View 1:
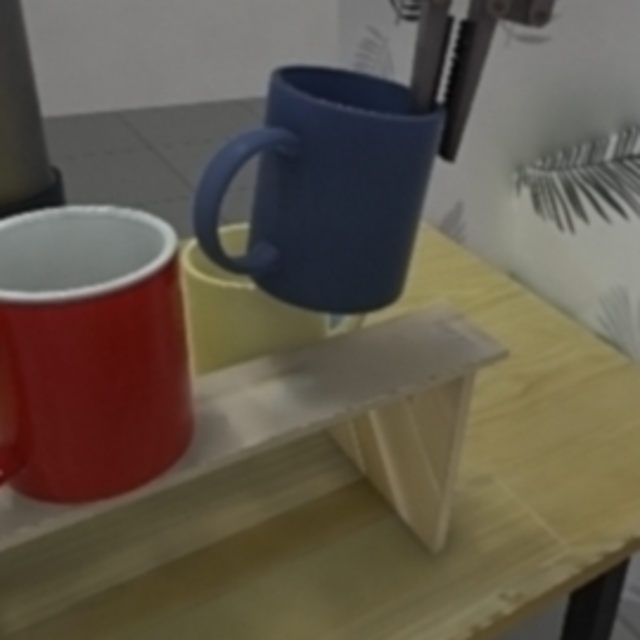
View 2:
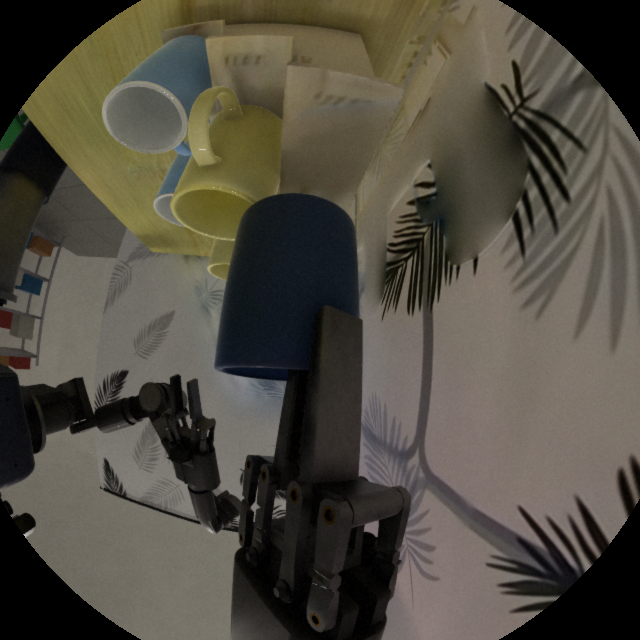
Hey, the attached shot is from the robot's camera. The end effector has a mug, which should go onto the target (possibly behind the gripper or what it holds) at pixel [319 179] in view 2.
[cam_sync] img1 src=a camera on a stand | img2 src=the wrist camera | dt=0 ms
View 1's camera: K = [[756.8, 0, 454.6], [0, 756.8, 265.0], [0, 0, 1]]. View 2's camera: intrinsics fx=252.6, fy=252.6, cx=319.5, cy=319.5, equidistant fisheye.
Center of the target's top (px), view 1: [335, 371]
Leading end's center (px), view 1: [325, 277]
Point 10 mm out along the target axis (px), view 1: [335, 355]
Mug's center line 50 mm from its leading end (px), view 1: [342, 184]
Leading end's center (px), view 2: [297, 232]
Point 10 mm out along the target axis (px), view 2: [318, 189]
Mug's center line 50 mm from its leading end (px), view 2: [291, 298]
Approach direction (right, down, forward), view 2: [0.11, -0.98, 0.17]
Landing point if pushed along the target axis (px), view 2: [306, 177]
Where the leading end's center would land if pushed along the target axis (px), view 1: [325, 361]
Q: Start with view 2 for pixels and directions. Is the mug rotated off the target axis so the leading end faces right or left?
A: Left
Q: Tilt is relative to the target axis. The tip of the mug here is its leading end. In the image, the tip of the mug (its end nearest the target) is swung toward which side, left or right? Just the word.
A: left
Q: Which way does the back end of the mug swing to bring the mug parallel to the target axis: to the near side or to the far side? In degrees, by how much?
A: Far side, 9 degrees
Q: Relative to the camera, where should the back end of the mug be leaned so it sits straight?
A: Away from the camera
